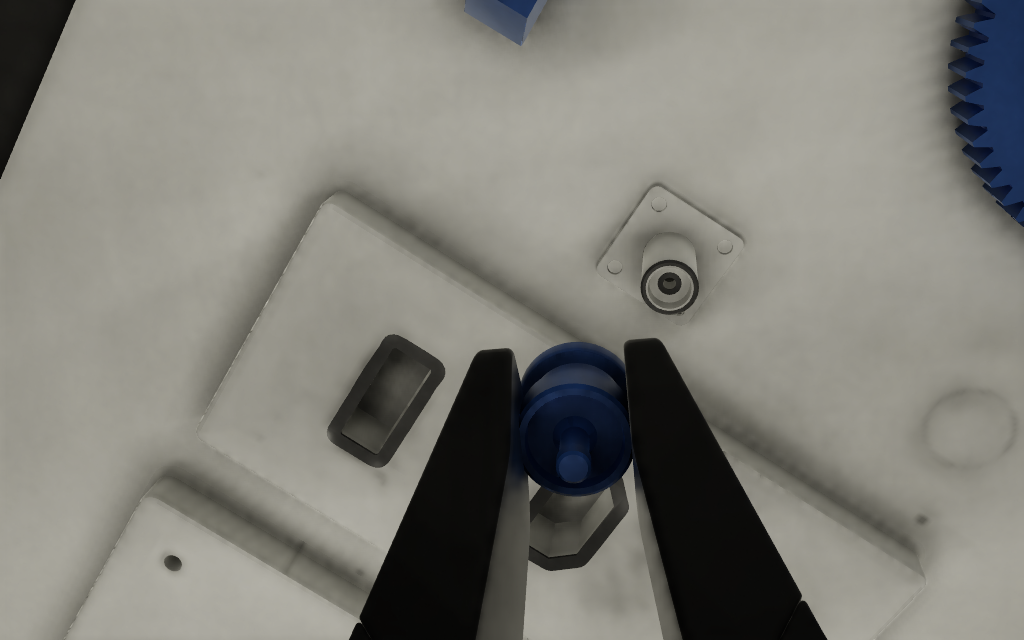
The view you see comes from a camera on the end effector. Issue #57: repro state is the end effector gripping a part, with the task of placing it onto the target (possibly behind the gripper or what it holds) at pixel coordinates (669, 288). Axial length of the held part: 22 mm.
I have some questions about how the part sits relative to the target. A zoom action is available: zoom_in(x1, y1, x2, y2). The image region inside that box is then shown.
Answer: zoom_in(380, 220, 800, 640)
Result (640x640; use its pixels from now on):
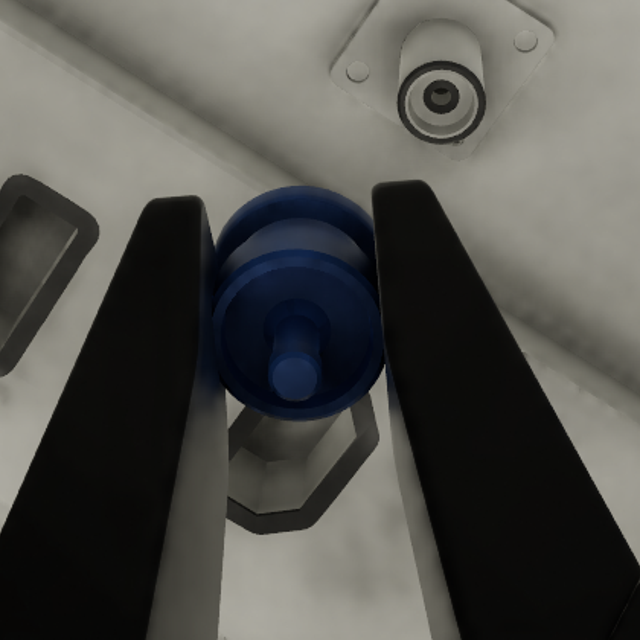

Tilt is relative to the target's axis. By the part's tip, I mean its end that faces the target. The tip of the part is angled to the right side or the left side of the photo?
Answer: It is angled to the left side.

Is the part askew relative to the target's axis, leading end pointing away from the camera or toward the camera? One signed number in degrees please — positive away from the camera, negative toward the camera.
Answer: 5.3

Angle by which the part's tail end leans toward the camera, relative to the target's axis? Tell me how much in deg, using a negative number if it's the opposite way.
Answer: 5.3

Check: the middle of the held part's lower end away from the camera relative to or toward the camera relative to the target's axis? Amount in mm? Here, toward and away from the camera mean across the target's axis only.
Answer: Away, 5.3 mm

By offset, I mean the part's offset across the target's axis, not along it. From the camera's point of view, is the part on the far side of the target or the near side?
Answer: The far side

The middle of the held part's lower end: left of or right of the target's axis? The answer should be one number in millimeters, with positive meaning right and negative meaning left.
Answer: -10.8

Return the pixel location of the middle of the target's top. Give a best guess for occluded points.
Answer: [441, 104]

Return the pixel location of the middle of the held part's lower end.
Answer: [300, 268]

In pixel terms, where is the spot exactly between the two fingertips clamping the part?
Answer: [282, 225]

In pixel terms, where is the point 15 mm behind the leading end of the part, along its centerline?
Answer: [297, 338]

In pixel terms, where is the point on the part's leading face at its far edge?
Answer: [294, 351]

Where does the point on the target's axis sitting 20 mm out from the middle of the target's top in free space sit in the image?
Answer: [442, 180]

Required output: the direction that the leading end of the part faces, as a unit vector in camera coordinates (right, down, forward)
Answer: [0.07, -0.26, 0.96]

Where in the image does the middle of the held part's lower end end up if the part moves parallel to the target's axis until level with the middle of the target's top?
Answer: [323, 146]

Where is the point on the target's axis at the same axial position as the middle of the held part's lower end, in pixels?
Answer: [442, 221]

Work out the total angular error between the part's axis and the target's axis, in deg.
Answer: 6.2°

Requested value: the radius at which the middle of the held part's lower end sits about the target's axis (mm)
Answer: 12.0 mm
